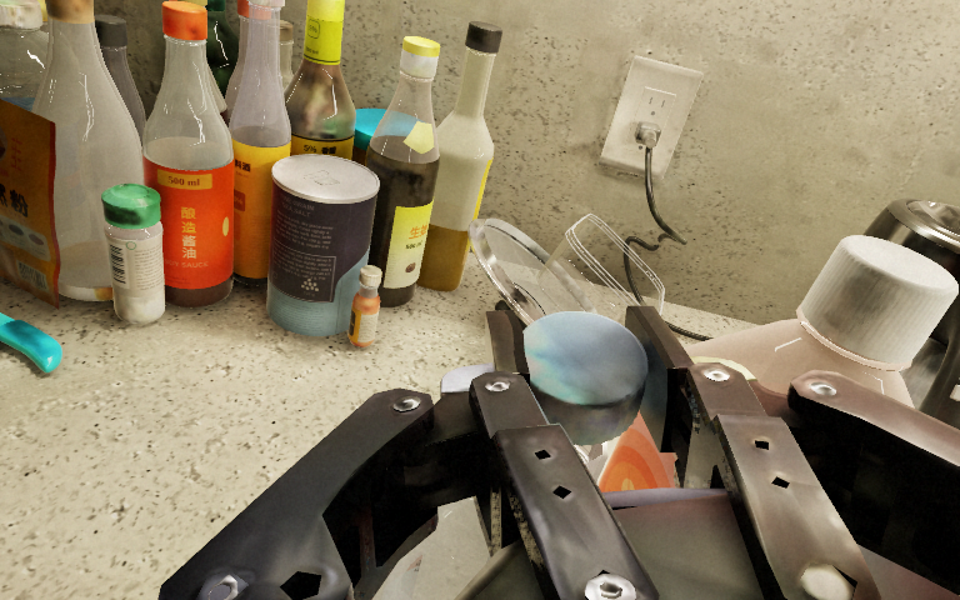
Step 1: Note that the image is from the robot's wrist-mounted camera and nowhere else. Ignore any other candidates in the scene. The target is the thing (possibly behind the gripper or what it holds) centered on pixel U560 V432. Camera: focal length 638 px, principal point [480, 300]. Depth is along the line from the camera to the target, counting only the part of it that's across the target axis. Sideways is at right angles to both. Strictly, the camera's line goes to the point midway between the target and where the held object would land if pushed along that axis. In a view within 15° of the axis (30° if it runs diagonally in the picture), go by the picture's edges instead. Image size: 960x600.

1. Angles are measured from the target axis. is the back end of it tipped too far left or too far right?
left

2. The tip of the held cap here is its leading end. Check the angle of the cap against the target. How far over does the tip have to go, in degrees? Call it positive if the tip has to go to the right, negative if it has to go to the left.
-8°

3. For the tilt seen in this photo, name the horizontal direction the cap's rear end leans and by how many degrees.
Left, 8°

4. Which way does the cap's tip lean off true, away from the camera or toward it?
Away
